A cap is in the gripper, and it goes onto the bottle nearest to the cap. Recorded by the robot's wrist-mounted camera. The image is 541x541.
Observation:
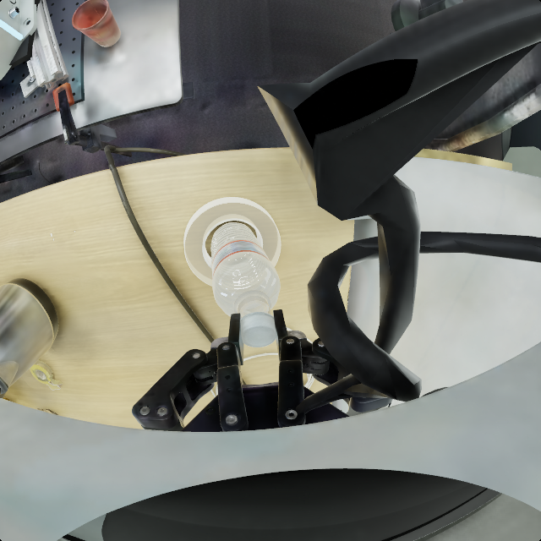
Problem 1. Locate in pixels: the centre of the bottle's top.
[254, 314]
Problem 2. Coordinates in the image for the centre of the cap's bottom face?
[257, 324]
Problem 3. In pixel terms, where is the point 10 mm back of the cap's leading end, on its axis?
[258, 335]
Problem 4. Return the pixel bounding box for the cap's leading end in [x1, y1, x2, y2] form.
[238, 311, 276, 336]
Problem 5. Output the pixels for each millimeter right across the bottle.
1.3
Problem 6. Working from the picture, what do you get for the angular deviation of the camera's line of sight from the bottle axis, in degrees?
34°
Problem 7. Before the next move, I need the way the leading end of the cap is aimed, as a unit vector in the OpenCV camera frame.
[-0.10, -0.62, 0.78]
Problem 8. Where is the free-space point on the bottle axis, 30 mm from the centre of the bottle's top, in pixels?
[262, 338]
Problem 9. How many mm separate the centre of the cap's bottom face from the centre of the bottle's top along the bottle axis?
10.5 mm
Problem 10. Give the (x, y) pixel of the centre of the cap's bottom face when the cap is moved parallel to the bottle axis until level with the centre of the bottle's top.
[255, 317]
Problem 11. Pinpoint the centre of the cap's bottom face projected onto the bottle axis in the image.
[257, 322]
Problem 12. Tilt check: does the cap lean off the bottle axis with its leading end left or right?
Right
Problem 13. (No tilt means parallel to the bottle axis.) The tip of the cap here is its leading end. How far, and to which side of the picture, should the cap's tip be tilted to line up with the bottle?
9° to the left
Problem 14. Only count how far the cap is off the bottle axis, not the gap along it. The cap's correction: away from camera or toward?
Toward the camera.
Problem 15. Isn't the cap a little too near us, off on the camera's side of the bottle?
No
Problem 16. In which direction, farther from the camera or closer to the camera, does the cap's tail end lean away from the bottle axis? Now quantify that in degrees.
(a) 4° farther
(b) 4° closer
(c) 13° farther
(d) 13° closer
c
